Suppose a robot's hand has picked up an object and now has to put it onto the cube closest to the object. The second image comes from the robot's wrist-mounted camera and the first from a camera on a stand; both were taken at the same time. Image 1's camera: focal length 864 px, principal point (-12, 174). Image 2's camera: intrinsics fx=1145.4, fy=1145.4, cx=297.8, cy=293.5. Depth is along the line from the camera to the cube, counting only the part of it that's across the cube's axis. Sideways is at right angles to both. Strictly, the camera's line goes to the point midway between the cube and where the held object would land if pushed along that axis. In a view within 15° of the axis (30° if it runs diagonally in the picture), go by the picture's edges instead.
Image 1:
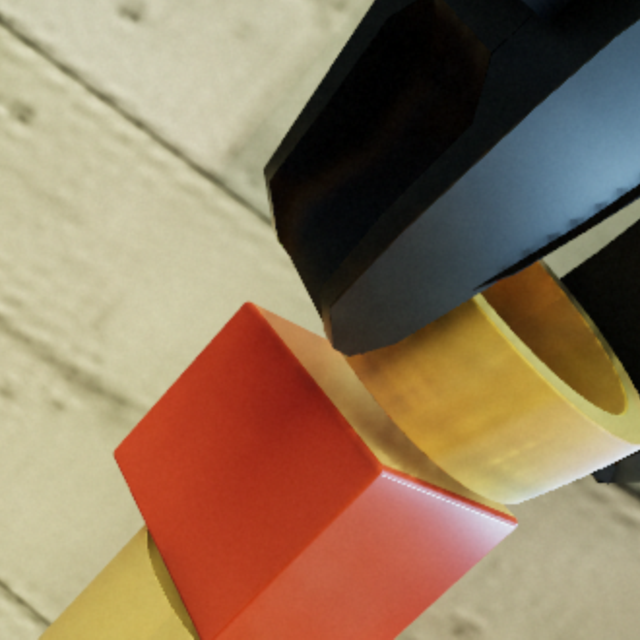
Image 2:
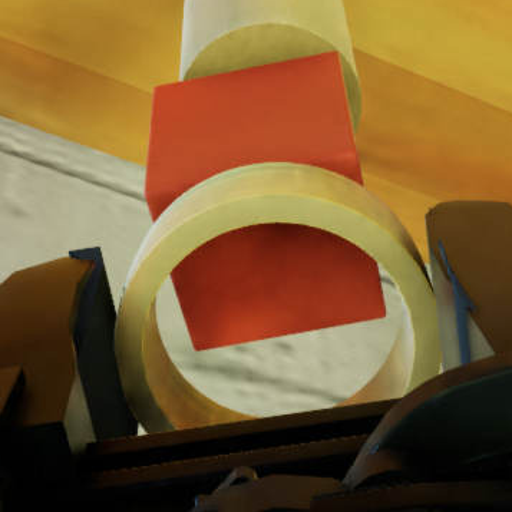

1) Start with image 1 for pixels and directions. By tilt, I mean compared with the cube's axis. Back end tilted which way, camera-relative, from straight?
Toward the camera.
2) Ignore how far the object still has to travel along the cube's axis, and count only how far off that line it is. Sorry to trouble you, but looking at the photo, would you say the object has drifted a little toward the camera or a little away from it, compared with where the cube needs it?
away
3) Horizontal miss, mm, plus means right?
-2 mm
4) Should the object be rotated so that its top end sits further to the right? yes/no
no
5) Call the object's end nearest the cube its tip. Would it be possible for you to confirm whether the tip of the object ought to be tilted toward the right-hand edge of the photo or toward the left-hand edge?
It ought to be tilted toward the right-hand edge.
